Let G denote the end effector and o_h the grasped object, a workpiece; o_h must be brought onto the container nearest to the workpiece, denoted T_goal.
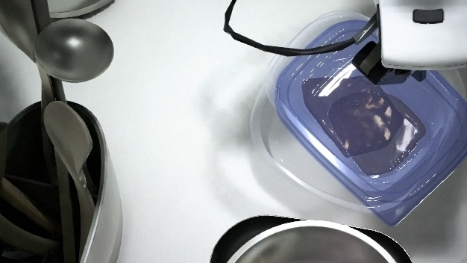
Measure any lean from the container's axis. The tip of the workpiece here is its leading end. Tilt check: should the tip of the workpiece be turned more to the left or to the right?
left

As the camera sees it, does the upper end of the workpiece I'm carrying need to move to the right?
Yes

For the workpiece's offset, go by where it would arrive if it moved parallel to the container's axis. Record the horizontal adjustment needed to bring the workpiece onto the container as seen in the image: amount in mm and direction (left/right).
12.2 mm left

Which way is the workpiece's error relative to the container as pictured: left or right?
Right

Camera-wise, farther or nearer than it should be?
Nearer
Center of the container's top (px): (358, 95)
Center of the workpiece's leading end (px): (373, 112)
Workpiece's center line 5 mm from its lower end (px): (373, 110)
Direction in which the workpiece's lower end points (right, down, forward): [0.15, 0.32, 0.94]
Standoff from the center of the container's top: 15.6 mm
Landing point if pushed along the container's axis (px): (373, 119)
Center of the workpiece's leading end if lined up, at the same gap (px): (359, 88)
